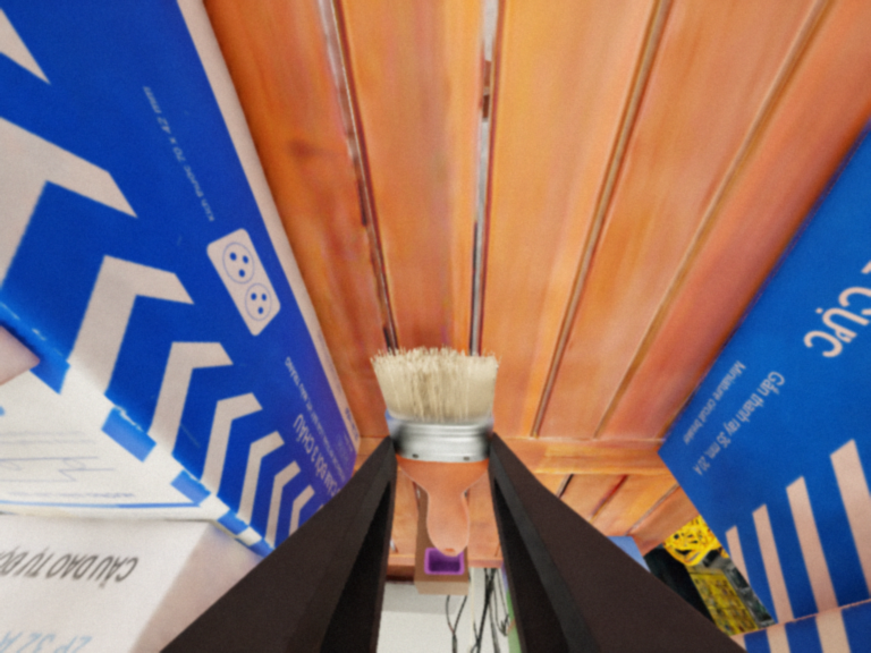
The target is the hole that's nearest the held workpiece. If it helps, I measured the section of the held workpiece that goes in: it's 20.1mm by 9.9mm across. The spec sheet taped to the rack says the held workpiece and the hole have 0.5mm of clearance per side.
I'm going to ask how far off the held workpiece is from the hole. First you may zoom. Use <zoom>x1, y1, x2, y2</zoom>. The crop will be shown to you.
<zoom>390, 480, 510, 600</zoom>
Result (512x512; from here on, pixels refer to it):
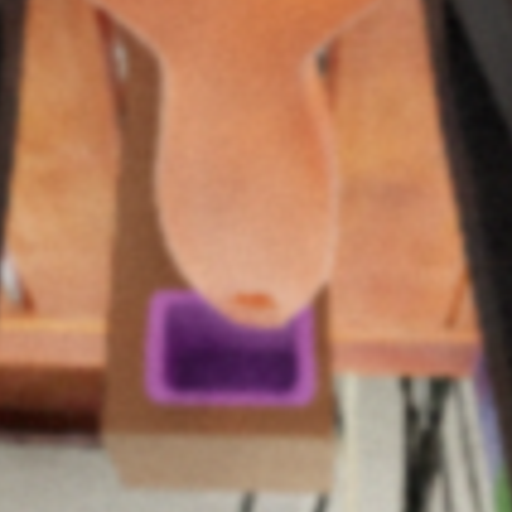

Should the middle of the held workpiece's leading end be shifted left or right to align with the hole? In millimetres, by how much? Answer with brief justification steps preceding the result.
Leading end at (258, 297), hole at (230, 346)
Gap along the axis ≈ 23.0 mm
Pushed straight in, it lands at (262, 344)
Its miss has a component of 32.8 px right
Scale that way ≈ 6.32 px/mm
Offset = 32.8 / 6.32 = 5.2 mm
Final answer: 5.2 mm left

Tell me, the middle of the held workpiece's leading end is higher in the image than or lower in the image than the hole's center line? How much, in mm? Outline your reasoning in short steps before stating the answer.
Leading end at (258, 297), hole at (230, 346)
Gap along the axis ≈ 23.0 mm
Pushed straight in, it lands at (262, 344)
Its miss has a component of 1.4 px up in the image
Scale that way ≈ 8.18 px/mm
Offset = 1.4 / 8.18 = 0.2 mm
Final answer: 0.2 mm higher

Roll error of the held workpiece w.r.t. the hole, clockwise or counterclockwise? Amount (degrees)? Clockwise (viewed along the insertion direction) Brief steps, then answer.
Across its leading end, its midline runs from (232, 295) to (284, 299)
Matched to the hole, that would run from (232, 296) to (284, 297)
So it's rolled about 3° clockwise
Final answer: 3° clockwise

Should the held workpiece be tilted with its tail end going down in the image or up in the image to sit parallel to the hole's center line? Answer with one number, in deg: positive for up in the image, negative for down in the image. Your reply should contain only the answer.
0

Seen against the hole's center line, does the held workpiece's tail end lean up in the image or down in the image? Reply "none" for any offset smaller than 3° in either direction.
none

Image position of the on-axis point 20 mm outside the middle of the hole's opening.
(224, 306)

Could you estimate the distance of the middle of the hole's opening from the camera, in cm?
24.0 cm

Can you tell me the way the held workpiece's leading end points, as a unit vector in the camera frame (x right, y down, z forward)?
[0.06, 0.81, 0.58]

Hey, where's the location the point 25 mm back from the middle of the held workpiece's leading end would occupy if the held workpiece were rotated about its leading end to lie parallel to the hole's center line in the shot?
(252, 237)

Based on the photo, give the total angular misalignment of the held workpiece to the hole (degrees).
0
